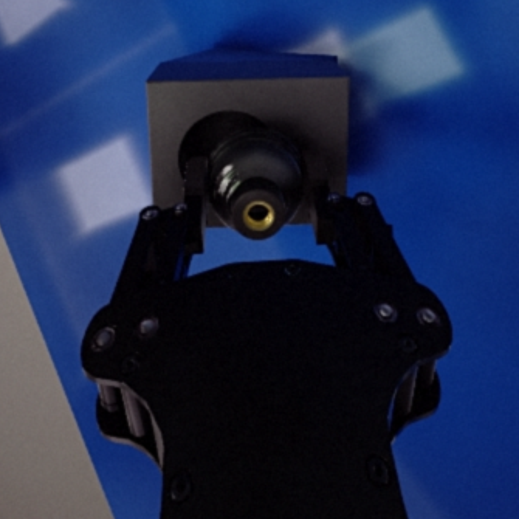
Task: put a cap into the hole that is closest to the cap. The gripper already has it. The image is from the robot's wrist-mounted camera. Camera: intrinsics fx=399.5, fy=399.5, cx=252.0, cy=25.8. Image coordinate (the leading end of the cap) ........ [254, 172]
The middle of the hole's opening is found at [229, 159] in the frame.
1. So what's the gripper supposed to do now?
Move the cap 11 mm left and 5 mm towards the camera. Then push it straight in.
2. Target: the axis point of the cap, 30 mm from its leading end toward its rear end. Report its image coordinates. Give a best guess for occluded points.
[258, 213]
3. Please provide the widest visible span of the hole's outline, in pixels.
102 px
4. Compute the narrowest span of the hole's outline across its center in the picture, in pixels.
94 px
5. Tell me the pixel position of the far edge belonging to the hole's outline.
[230, 205]
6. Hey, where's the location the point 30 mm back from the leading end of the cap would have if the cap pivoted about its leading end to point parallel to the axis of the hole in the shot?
[258, 216]
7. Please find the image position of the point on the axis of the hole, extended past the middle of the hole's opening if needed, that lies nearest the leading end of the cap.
[229, 163]
